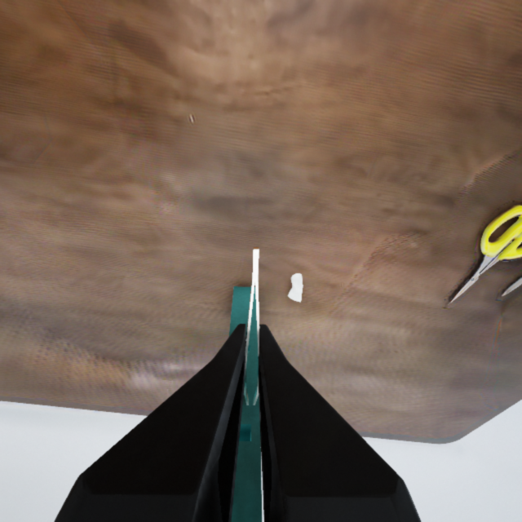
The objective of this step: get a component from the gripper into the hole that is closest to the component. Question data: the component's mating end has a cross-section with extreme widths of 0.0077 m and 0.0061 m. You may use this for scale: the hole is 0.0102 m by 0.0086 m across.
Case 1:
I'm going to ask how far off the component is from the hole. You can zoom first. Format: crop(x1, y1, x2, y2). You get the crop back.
crop(160, 320, 290, 450)
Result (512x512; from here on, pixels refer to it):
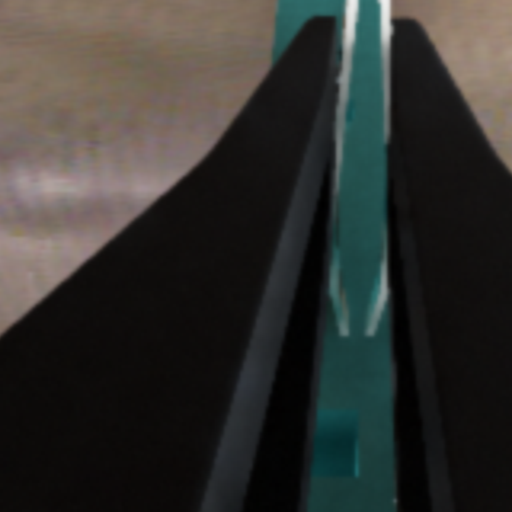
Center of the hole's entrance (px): [322, 441]
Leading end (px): [357, 325]
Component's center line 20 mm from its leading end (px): [361, 209]
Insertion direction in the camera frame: [-0.05, 0.82, 0.57]
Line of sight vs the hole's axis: 21°
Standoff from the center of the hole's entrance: 29.2 mm
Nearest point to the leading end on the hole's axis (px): [324, 339]
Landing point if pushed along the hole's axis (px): [352, 427]
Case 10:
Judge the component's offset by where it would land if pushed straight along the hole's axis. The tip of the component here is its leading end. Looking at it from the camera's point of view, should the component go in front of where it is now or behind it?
front
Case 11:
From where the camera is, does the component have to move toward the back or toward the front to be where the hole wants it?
front
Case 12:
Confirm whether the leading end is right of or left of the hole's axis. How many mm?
4.1 mm right
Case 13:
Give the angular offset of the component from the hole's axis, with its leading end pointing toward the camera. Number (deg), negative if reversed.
11
